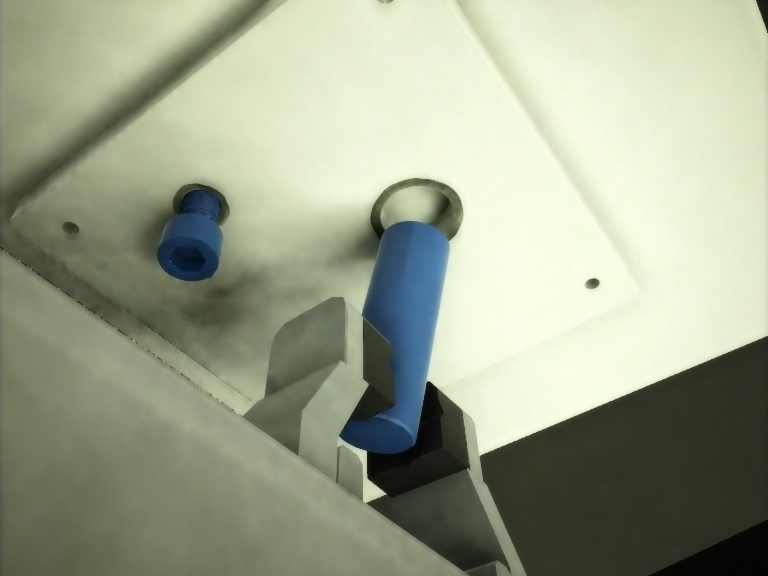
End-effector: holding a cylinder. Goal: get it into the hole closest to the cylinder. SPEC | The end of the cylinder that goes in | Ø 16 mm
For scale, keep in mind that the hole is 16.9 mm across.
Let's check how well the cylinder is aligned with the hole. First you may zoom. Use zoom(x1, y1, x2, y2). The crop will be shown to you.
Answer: zoom(270, 160, 600, 490)
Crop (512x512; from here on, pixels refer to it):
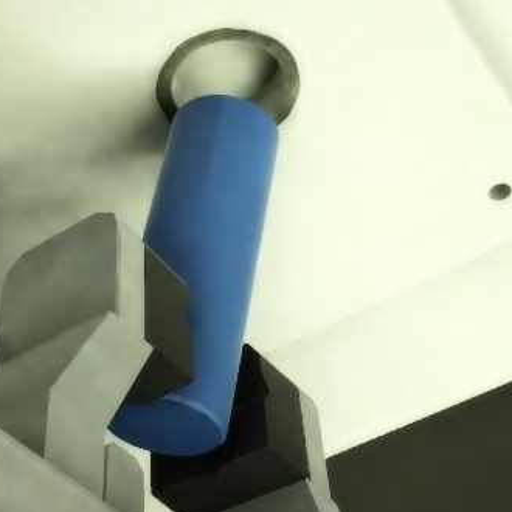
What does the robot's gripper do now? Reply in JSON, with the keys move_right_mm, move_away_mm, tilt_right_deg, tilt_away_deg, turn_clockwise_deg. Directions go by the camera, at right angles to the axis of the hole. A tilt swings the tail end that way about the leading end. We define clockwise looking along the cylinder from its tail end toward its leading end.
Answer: {"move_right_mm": 0.9, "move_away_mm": -3.4, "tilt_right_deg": 13, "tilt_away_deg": -8, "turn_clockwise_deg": 0}
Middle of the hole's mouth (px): x=228, y=88
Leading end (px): x=226, y=130
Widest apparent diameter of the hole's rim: 115 px
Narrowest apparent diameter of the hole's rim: 91 px
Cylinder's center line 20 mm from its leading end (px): x=203, y=237
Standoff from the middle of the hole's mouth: 6 mm
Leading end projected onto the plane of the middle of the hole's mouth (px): x=224, y=106
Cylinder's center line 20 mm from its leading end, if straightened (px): x=235, y=223
